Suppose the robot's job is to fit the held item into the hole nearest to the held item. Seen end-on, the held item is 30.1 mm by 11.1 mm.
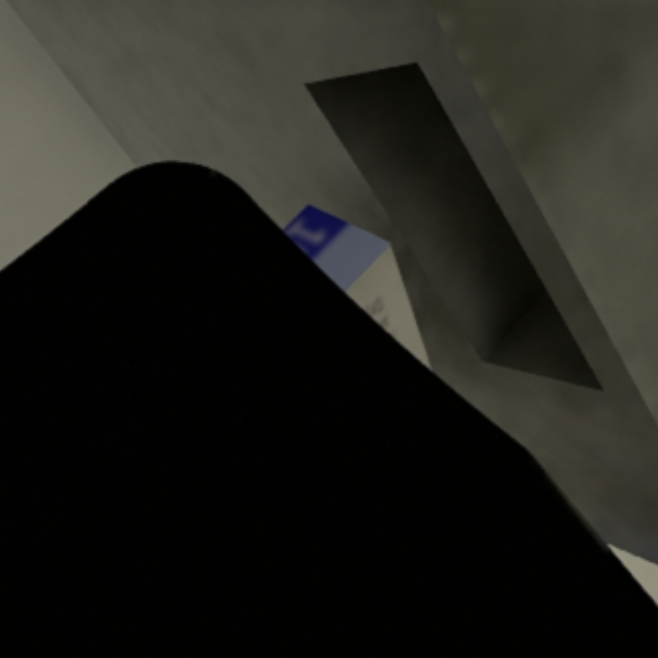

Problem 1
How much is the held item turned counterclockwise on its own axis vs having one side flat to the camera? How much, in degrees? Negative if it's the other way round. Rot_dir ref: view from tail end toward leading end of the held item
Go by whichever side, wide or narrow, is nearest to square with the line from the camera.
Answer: 36
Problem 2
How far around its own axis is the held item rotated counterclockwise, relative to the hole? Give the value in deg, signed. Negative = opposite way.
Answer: -23
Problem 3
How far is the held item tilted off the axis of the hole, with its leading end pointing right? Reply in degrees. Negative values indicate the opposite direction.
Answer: 0
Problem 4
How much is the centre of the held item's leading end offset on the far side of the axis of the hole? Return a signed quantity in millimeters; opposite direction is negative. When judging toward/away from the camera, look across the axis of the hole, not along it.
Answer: 15.8
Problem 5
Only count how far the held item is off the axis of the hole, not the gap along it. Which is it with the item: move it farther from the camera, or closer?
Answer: Move it closer to the camera, 15.8 mm.
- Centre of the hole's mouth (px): (455, 239)
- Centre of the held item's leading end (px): (385, 321)
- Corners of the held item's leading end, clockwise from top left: (308, 204), (392, 243), (450, 420), (380, 377)
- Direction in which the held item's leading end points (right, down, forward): [0.69, -0.70, 0.18]
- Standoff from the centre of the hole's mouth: 4.2 mm
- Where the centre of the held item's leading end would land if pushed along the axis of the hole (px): (411, 293)
